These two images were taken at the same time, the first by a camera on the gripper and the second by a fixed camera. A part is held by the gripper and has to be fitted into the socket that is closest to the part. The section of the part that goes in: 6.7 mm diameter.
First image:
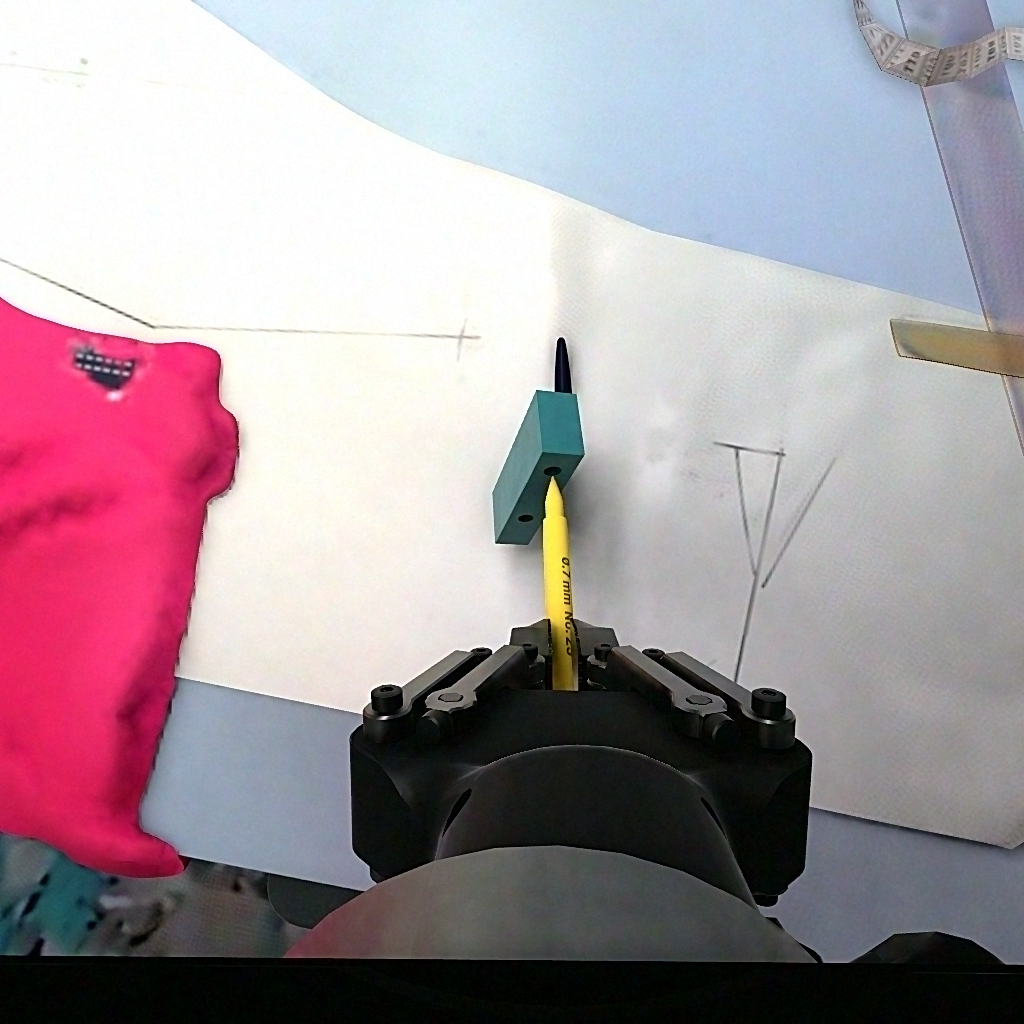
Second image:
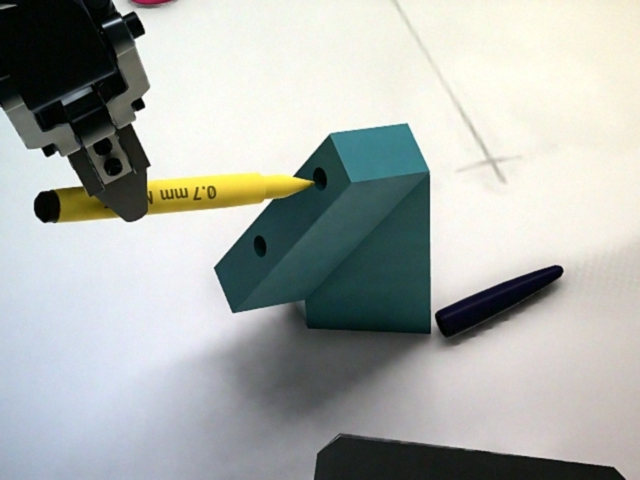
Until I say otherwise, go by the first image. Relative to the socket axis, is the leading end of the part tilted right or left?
Right

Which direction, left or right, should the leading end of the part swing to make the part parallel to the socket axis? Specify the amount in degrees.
3 deg left

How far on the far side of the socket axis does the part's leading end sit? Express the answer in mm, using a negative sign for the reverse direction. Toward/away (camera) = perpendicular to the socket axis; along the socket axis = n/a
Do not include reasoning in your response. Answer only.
1.6

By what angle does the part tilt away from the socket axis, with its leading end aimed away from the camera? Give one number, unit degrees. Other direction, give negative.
1
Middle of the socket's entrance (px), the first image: (552, 471)
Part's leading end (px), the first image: (552, 476)
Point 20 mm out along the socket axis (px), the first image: (556, 511)
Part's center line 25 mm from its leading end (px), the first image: (555, 527)
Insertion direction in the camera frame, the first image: [-0.06, -0.89, 0.46]
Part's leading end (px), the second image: (314, 183)
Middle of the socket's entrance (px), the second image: (319, 179)
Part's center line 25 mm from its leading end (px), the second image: (249, 188)
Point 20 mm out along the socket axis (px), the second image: (269, 186)
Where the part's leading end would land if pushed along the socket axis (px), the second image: (318, 182)
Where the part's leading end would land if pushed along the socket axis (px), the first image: (552, 473)

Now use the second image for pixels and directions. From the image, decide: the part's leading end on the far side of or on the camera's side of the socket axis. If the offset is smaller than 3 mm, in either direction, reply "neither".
neither

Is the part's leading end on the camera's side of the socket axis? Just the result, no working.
No

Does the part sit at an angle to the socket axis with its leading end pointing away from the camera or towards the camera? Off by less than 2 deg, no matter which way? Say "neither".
neither
